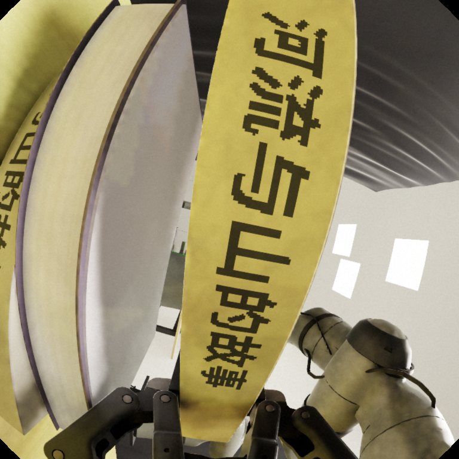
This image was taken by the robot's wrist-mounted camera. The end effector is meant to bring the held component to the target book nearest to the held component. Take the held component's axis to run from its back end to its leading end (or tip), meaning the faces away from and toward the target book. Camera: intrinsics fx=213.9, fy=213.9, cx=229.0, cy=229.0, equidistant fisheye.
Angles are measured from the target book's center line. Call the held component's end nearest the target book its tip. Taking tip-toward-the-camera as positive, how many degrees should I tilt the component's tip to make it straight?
6 degrees

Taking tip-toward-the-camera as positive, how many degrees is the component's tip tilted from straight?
-6 degrees

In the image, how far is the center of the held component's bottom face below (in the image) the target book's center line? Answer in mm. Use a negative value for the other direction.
-19.0

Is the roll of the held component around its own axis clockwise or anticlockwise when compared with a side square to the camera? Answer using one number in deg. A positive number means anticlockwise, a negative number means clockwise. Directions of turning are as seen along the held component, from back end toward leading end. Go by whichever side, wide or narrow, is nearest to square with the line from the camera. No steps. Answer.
23

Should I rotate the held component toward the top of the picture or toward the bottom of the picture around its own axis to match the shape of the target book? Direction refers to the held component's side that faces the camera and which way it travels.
Up

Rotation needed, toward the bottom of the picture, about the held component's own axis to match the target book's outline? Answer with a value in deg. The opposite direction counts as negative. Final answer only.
-14

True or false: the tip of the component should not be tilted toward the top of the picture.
False

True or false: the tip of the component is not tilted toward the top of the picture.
True

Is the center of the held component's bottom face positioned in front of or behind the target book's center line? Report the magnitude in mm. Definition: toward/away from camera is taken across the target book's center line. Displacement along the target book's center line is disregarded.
Can't tell exactly from this view: somewhere between 3.0 mm behind and 15.0 mm behind. I'd look again from closer, or from another side.
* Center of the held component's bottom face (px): (212, 244)
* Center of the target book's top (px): (150, 256)
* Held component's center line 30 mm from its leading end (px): (255, 251)
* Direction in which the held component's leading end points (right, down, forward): [-0.98, -0.17, 0.01]
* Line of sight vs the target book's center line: 76°
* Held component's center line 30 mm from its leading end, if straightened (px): (254, 255)
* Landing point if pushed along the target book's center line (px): (159, 230)
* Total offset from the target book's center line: 19.7 mm
